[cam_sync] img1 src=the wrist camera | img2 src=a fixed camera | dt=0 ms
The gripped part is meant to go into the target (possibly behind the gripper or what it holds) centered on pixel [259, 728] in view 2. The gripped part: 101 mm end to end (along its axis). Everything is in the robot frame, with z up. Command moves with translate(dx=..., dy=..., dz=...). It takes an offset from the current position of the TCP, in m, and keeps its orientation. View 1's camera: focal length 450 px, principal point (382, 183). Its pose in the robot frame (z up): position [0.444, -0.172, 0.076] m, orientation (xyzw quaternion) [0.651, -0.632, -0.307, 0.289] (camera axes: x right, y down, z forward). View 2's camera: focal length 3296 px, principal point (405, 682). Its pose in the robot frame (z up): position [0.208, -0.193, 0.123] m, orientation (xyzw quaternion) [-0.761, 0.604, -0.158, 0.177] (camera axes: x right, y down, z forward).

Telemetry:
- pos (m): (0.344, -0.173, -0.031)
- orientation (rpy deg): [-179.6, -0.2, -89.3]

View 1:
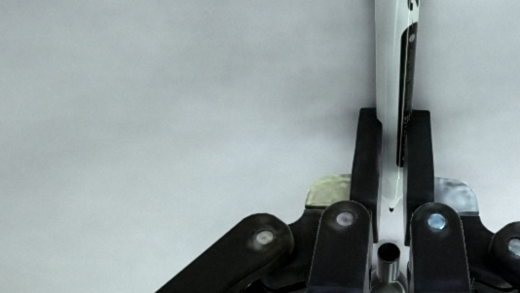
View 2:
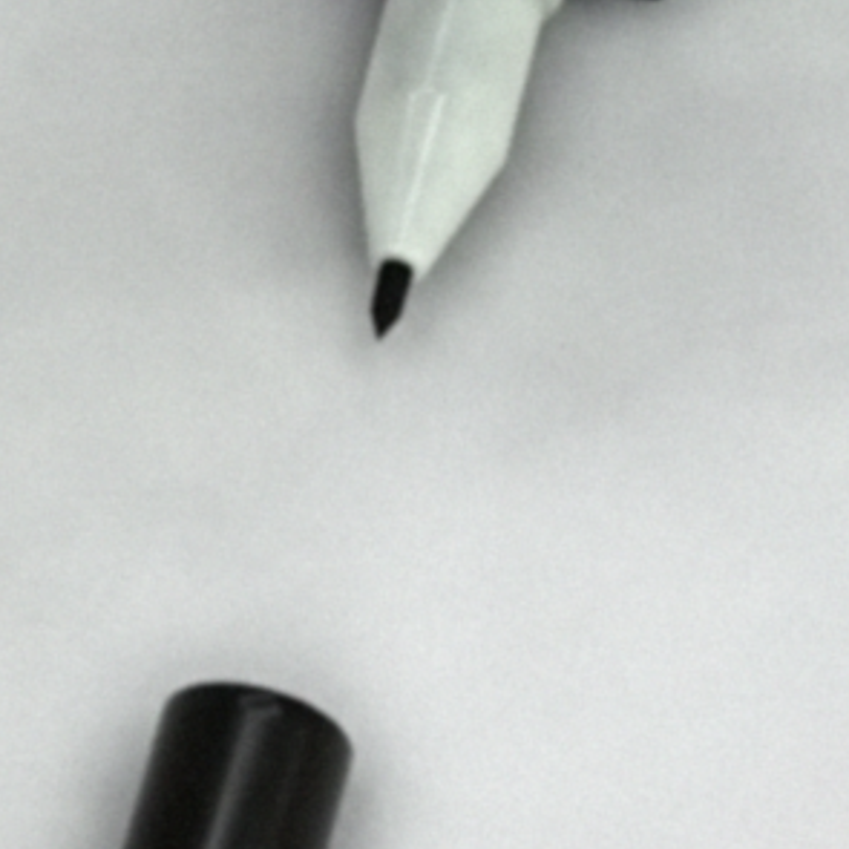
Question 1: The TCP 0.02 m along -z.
translate(dx=0.000, dy=0.000, dz=-0.020)
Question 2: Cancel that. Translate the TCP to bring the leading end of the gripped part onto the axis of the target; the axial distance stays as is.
translate(dx=0.000, dy=0.000, dz=0.002)
